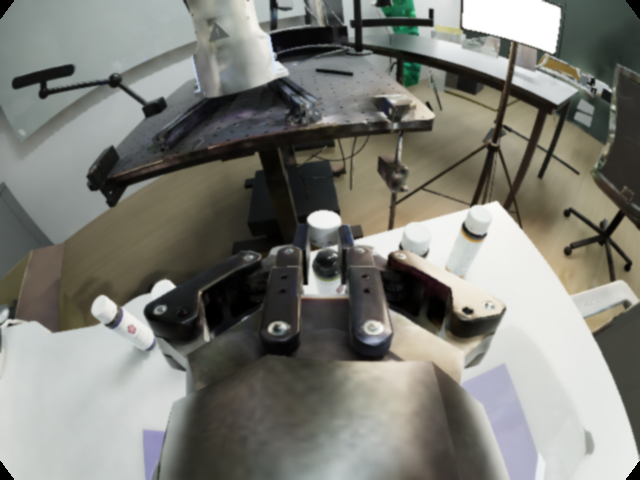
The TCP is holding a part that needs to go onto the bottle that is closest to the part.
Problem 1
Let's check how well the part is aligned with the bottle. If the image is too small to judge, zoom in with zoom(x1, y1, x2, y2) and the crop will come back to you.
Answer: zoom(270, 190, 370, 290)
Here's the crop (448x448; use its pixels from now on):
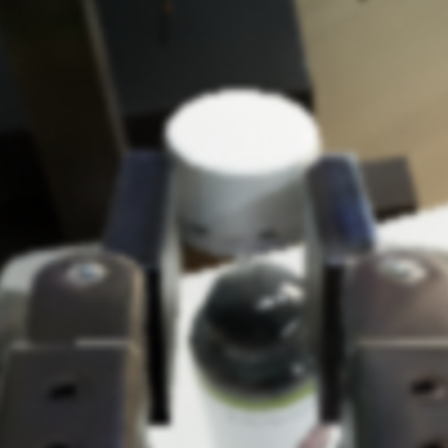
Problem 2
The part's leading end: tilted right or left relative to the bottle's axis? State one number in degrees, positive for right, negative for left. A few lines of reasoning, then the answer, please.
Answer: Leading end at (240, 210)
10 mm back along its center line: (241, 152)
If it were straight, that would be at (233, 162)
The difference has a component of 9.4 px right
At about 7.34 px/mm, that's 9.4 / 7.34 = 1.3 mm
Its rear end leans asin(1.3 / 10) = 7° that way, so its leading end points left
=> -7
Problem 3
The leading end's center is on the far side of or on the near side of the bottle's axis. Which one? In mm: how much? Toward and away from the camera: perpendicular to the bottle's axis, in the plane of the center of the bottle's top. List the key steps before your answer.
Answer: Leading end at (240, 210), bottle at (255, 300)
Gap along the axis ≈ 20.9 mm
Pushed straight on, it lands at (253, 299)
Its miss has a component of 1.6 px to the far side
Scale that way ≈ 5.13 px/mm
Offset = 1.6 / 5.13 = 0.3 mm
=> Far side, 0.3 mm
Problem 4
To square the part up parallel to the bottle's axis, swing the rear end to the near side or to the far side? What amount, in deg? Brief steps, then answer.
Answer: Leading end at (240, 210)
10 mm back along its center line: (241, 152)
If it were straight, that would be at (233, 162)
The difference has a component of 10.0 px to the far side
At about 5.28 px/mm, that's 10.0 / 5.28 = 1.9 mm
Its rear end leans asin(1.9 / 10) = 11° that way, so its leading end points to the near side
=> Near side, 11°
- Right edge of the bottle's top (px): (307, 293)
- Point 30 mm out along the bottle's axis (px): (236, 168)
